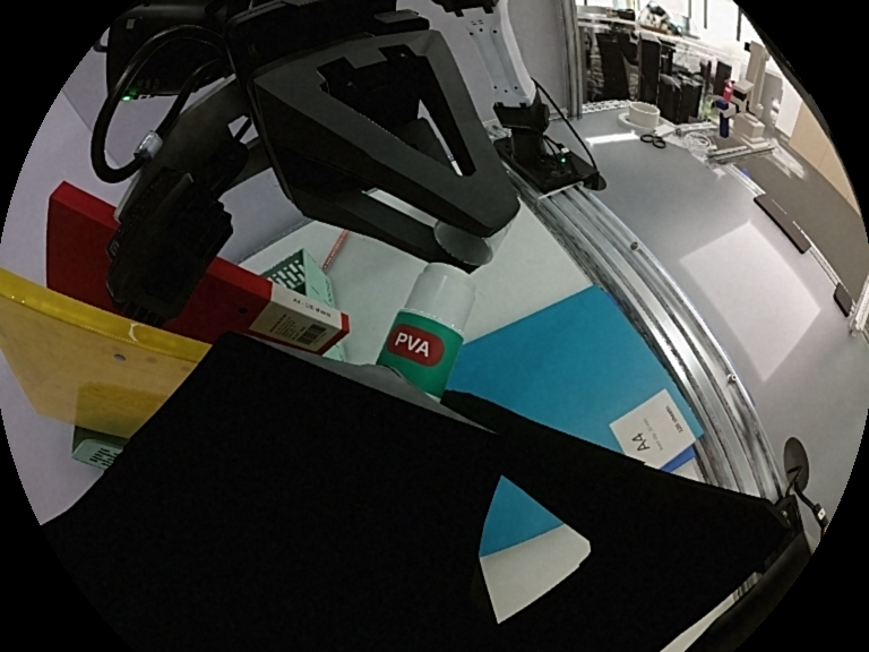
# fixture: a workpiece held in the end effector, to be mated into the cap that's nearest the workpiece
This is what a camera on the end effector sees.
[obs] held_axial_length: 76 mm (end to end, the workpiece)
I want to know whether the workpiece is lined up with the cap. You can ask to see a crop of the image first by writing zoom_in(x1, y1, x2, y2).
zoom_in(340, 180, 610, 450)
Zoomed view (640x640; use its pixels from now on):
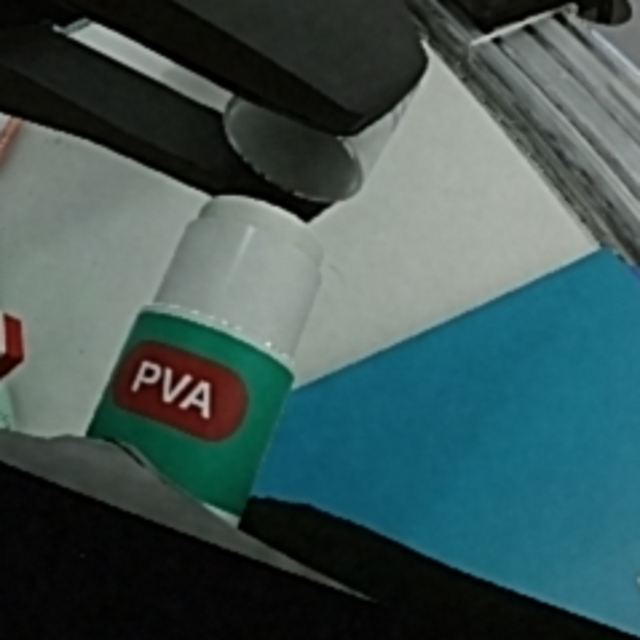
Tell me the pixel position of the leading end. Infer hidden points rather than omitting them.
(264, 227)
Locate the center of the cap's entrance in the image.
(291, 150)
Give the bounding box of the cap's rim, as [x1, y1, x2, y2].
[228, 98, 356, 198]
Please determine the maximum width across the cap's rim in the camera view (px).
144
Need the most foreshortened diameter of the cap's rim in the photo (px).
75
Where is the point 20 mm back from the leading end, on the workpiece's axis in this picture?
(202, 379)
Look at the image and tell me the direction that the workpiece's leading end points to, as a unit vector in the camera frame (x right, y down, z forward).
[0.37, -0.90, 0.22]
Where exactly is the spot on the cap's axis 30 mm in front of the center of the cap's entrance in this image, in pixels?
(162, 351)
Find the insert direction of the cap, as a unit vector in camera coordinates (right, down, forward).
[0.50, -0.82, 0.28]
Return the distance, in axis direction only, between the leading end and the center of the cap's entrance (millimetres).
10.0
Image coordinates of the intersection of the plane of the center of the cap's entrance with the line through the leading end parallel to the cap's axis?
(302, 167)
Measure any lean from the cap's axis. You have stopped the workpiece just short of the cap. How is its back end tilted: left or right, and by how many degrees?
Right, 9°
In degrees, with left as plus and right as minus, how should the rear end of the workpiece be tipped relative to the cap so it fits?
+9°
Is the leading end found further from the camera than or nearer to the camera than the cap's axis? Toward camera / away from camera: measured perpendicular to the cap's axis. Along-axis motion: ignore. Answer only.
Further
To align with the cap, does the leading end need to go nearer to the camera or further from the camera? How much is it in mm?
1.9 mm nearer
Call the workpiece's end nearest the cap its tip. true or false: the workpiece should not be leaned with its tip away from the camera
false
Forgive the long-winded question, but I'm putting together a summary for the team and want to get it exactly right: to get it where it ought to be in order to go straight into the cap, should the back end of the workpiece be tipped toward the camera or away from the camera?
Toward
